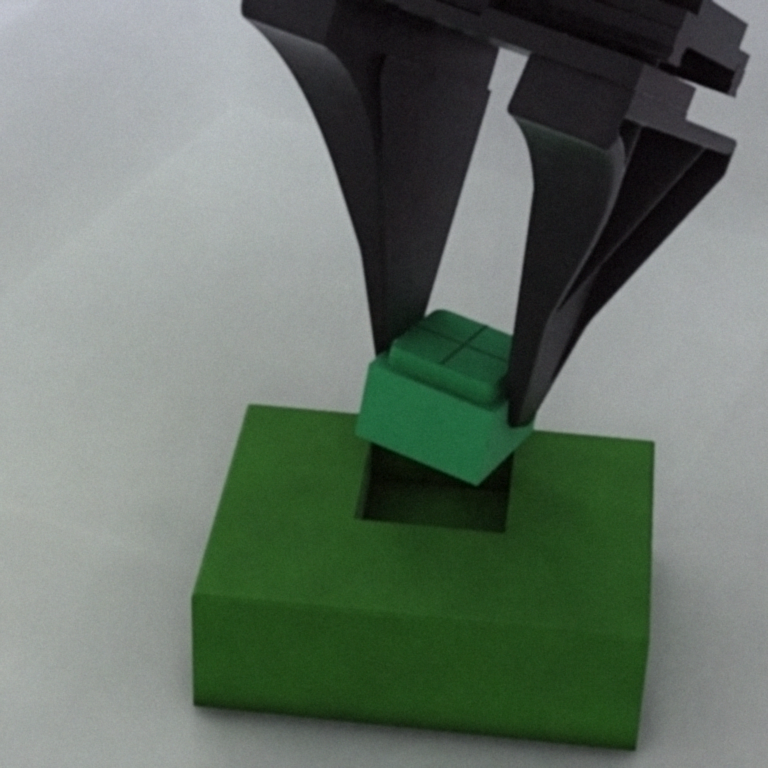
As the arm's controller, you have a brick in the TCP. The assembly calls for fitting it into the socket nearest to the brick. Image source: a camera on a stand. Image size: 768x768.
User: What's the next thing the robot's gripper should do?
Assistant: Swing the brick's top 8° to the left and 5° toward the viewer, pivoting on its lower end. Turn it 21° anticlockwise, as seen from its top. Shift the brick 1.4 mm to the left and 3.2 mm toward the viewer. Then guide it straight in.

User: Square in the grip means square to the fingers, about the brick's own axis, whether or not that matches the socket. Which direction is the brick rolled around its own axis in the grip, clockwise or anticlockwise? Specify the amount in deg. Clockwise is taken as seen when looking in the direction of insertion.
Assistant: 0°

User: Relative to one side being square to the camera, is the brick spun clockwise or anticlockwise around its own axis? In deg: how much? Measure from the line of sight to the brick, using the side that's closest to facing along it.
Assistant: Clockwise, 20°

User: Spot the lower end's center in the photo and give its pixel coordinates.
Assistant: x=445, y=433

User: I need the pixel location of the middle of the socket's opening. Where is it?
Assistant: x=436, y=481

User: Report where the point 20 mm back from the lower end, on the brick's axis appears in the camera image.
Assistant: x=461, y=359

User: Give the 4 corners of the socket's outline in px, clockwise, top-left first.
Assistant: x=371, y=432, x=515, y=445, x=504, y=533, x=353, y=518

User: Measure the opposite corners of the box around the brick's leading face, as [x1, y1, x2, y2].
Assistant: [354, 383, 533, 486]

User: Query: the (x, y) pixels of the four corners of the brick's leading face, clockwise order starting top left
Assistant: x=354, y=434, x=415, y=383, x=533, y=431, x=477, y=486

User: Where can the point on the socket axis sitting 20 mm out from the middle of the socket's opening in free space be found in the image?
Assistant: x=440, y=411

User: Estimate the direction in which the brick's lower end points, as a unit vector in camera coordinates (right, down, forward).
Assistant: [-0.17, 0.86, 0.49]

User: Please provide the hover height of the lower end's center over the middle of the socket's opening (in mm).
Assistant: 11.7 mm

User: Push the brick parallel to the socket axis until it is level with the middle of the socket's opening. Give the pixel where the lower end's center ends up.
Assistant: x=442, y=473

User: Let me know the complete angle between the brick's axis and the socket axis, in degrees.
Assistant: 9°
